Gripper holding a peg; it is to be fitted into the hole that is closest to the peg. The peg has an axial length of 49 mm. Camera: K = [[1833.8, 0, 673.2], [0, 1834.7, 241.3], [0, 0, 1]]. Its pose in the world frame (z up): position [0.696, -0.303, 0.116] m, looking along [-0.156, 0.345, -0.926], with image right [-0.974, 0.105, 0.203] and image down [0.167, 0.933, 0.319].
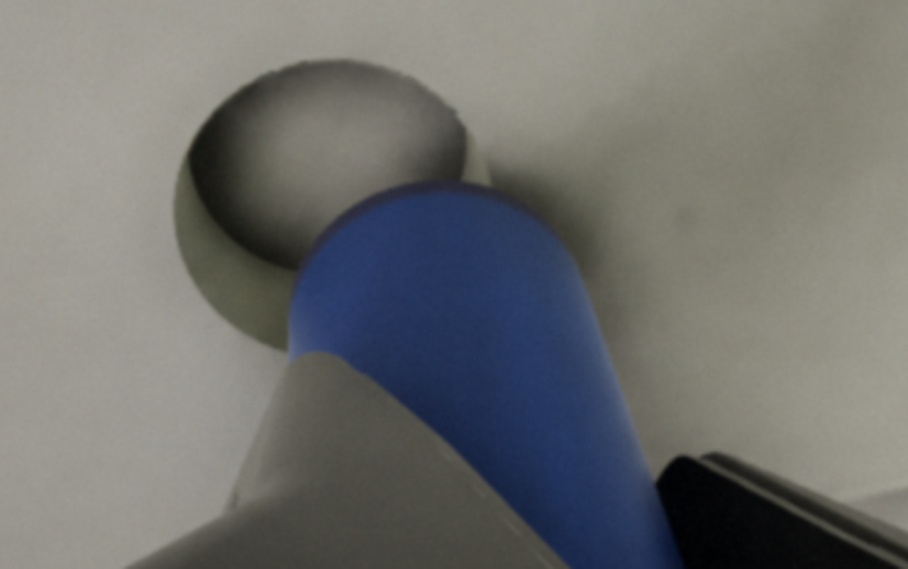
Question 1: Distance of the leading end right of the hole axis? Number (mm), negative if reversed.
4.4
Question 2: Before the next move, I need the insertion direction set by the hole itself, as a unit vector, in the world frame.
[0.00, 0.00, -1.00]
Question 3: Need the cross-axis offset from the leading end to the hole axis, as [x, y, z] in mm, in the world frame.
[4.5, -6.0, 0.0]
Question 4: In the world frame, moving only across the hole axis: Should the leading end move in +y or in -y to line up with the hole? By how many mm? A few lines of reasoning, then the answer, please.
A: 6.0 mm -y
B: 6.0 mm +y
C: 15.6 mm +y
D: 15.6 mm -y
Move right ≈ -4.4 mm, along [-1.00, -0.01, 0.00]
Move away from the camera ≈ -6.0 mm, along [-0.01, 1.00, 0.00]
y: -4.4 × -0.01 + -6.0 × 1.0 = -6.0 mm
Final answer: A
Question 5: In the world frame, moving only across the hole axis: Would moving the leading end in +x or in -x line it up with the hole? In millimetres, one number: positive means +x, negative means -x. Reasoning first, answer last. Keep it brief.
Move right ≈ -4.4 mm, along [-1.00, -0.01, 0.00]
Move away from the camera ≈ -6.0 mm, along [-0.01, 1.00, 0.00]
x: -4.4 × -1.0 + -6.0 × -0.01 = 4.5 mm
Final answer: 4.5
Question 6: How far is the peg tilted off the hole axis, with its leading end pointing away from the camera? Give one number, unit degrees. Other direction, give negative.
-5
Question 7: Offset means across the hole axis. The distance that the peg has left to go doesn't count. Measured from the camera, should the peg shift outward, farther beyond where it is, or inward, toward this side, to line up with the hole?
Inward
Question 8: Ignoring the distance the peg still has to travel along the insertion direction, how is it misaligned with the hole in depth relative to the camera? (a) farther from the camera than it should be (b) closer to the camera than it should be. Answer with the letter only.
a
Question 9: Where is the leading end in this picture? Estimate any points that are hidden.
x=438, y=313
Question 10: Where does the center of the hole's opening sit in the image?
x=336, y=212
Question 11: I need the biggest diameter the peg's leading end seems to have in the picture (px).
297 px
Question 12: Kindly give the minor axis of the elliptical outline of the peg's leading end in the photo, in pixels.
263 px
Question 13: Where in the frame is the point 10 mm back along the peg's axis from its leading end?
x=452, y=400
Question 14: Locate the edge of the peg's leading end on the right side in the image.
x=583, y=288
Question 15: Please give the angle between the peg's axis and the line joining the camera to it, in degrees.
26 degrees
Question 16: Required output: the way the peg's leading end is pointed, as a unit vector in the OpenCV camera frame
[-0.19, -0.40, 0.90]
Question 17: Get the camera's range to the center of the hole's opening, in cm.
10.1 cm
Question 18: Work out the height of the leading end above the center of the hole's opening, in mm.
2.0 mm
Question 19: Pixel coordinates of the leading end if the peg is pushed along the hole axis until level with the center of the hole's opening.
x=435, y=300
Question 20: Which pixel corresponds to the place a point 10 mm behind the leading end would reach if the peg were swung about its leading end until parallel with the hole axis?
x=455, y=385
